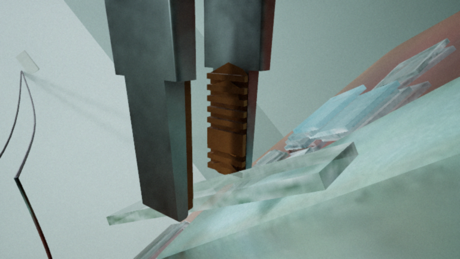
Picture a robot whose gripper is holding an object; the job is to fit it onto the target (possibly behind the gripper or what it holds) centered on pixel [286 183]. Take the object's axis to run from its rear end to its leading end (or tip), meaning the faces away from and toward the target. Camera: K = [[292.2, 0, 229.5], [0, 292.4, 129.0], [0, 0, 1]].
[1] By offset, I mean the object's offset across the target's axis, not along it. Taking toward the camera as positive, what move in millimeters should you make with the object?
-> -10.2 mm
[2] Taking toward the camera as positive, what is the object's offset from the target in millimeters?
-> 10.2 mm
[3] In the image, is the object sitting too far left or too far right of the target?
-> Left
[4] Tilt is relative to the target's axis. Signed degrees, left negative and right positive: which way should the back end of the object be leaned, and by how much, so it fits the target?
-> -18°
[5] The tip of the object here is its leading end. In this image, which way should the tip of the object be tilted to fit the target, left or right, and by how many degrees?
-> Right, 18 degrees
